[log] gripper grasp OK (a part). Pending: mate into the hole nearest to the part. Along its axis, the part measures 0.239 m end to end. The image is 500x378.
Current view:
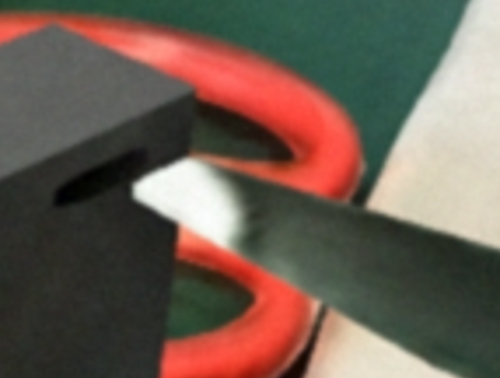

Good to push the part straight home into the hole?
Not yet. Tilt the part's rear end 2° toward the bottom of the picture, pivoting on its leading end. Move the part 2 mm toward the bottom of the picture and 4 mm to the near side. Then guide it straight in.
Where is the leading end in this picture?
[162, 176]
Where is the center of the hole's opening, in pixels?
[101, 178]
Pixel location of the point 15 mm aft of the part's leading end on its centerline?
[304, 236]
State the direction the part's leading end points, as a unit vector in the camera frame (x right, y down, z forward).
[-0.79, -0.35, 0.50]
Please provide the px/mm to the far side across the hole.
6.3
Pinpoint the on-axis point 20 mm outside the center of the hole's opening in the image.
[291, 272]
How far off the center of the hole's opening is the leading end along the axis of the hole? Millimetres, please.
3 mm
